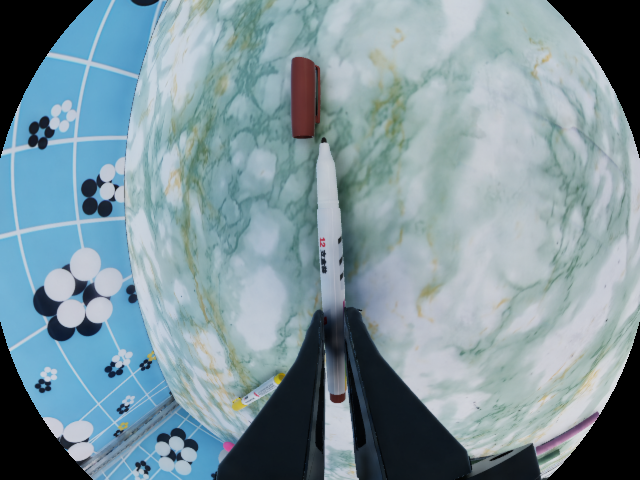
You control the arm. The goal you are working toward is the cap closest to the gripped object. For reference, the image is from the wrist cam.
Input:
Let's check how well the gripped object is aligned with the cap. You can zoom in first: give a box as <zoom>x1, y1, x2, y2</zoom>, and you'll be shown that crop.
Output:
<zoom>250, 90, 360, 200</zoom>
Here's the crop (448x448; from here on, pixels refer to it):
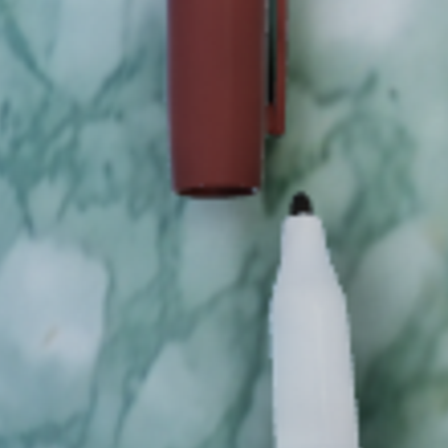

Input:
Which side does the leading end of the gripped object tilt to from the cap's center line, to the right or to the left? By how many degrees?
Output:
3° left

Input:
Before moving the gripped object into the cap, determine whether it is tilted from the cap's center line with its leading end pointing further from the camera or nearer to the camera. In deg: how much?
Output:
14° further

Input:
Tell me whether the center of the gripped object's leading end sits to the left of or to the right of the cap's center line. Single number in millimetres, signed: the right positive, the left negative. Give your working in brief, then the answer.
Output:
Leading end at [300, 192], cap at [217, 192]
Gap along the axis ≈ 1.1 mm
Pushed straight in, it lands at [300, 183]
Its miss has a component of 83.2 px to the right
Scale that way ≈ 8.85 px/mm
Offset = 83.2 / 8.85 = 9.4 mm
Answer: 9.4
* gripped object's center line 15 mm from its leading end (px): [309, 320]
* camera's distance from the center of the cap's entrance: 11.2 cm
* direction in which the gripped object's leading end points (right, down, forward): [-0.06, -1.00, -0.06]
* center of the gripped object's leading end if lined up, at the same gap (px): [217, 201]
